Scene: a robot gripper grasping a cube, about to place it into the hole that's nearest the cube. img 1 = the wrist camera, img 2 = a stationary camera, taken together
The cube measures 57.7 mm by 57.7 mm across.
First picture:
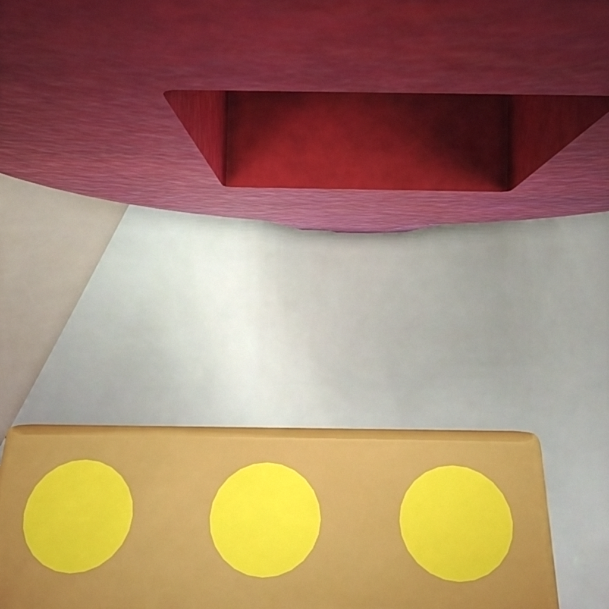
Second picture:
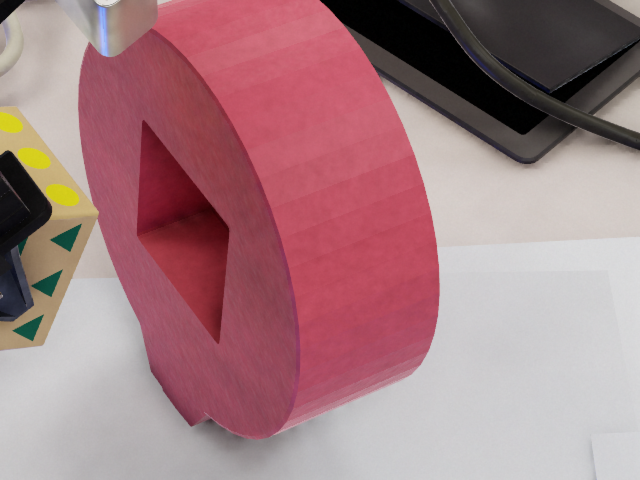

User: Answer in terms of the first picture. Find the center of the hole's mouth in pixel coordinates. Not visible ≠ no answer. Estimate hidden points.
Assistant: [375, 152]

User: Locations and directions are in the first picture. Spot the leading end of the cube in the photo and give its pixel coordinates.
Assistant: [284, 475]

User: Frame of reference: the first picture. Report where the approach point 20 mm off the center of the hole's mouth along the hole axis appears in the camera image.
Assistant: [373, 273]

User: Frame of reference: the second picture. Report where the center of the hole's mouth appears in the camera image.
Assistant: [180, 232]

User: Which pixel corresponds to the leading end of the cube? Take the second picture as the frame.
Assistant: [31, 225]

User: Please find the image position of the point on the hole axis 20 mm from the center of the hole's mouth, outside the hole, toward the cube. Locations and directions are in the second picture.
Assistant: [129, 251]

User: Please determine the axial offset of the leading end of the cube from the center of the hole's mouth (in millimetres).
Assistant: 50.5

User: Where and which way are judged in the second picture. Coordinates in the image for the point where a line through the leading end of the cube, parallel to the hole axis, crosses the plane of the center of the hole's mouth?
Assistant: [164, 177]

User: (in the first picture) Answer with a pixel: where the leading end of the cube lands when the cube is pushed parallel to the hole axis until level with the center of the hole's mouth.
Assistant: [293, 124]

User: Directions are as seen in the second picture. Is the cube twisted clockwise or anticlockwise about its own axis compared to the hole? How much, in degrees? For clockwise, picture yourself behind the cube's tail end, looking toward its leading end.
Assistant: 1° anticlockwise

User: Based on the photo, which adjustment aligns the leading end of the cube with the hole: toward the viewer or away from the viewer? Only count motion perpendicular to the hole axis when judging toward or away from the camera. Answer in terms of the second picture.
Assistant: away

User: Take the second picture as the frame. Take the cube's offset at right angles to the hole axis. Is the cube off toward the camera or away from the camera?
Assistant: toward the camera

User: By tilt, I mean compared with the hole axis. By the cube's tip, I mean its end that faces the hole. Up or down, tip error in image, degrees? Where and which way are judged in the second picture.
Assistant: Down 13°

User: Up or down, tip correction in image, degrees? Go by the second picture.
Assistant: Up 13°

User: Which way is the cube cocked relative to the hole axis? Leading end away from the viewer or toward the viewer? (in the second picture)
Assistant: away

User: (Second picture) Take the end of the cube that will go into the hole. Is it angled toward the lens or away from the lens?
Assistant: Away from the lens

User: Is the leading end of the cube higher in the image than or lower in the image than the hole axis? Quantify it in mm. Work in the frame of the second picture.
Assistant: 19.7 mm higher

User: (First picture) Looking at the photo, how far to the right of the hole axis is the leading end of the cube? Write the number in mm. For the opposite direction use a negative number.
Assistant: -12.8

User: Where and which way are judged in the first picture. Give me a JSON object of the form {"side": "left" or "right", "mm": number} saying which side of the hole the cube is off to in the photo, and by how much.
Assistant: {"side": "left", "mm": 12.8}
